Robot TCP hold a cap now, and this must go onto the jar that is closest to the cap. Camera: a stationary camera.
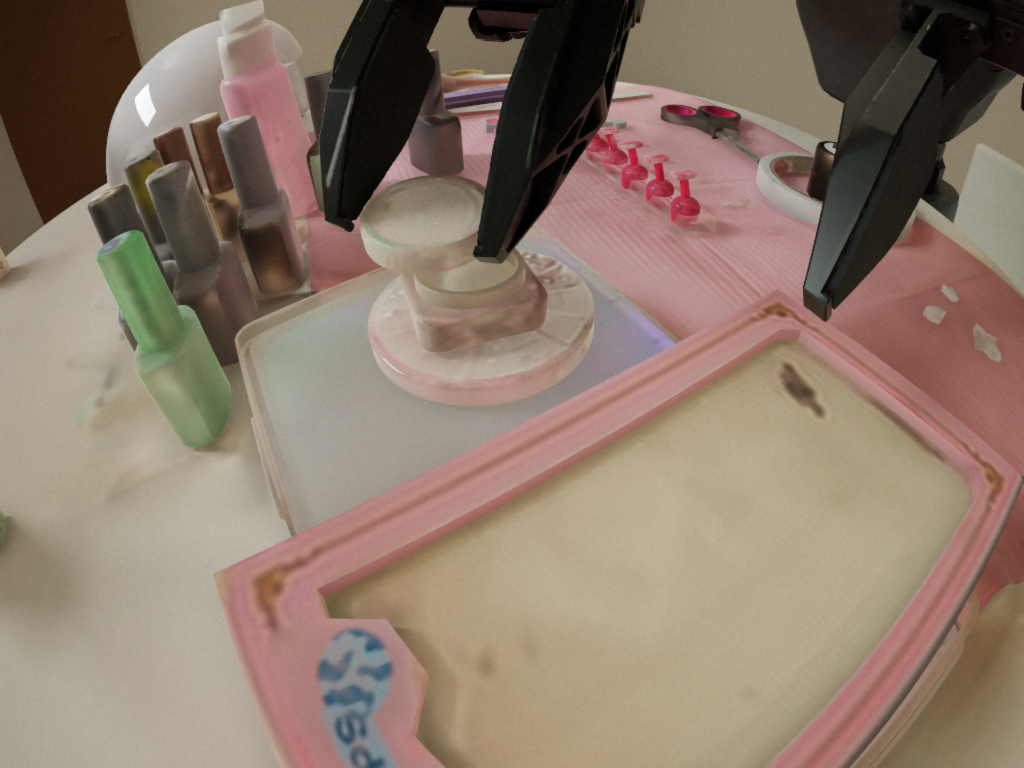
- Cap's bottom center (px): [430, 231]
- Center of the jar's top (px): [468, 265]
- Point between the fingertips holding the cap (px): [406, 246]
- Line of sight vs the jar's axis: 59 deg
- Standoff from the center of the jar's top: 8.7 mm
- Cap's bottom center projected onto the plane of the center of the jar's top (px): [435, 262]
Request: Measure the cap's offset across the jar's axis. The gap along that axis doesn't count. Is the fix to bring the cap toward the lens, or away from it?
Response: Toward the lens, 3.1 mm.
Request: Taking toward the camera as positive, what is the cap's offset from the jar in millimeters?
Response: -3.1 mm
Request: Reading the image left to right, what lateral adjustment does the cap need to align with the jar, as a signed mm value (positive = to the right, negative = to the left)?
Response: +7.7 mm
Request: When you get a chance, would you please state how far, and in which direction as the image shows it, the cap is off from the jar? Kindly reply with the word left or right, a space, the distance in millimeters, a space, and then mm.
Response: left 7.7 mm
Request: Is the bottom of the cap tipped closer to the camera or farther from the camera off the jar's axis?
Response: Farther
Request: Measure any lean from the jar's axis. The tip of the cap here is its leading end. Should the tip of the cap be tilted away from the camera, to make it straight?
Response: No
